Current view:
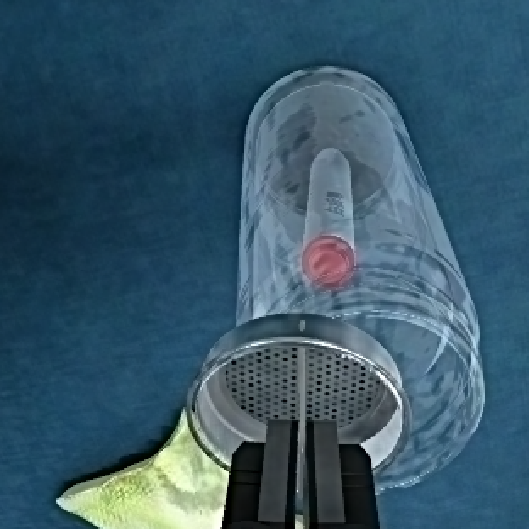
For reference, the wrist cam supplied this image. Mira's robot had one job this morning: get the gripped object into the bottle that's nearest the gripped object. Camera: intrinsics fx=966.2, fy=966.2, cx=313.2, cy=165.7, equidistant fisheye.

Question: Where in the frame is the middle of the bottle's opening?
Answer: [367, 409]
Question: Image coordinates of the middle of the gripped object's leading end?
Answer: [302, 380]
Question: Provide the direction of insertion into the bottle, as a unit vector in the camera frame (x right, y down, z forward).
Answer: [-0.05, -0.38, 0.92]
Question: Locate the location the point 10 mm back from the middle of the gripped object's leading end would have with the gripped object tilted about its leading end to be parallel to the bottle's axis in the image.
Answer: [303, 405]
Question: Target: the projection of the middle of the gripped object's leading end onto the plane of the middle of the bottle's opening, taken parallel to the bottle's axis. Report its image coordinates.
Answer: [301, 365]
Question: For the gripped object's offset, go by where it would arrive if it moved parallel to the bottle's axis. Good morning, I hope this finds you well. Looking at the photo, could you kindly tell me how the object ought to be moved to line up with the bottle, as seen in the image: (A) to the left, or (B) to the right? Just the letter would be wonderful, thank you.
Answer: B
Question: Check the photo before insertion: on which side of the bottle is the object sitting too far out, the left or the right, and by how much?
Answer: The left, 14.9 mm
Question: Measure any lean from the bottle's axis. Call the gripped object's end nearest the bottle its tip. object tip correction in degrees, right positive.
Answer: -7
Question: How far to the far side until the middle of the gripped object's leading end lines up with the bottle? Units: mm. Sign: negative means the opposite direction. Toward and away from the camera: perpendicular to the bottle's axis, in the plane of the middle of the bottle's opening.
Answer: 15.5
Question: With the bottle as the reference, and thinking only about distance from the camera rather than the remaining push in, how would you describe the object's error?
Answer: Closer to the camera than the target
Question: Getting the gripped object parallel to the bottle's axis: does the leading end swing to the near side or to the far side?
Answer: Far side
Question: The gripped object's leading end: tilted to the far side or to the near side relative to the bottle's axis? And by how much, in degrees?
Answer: Near side, 9°
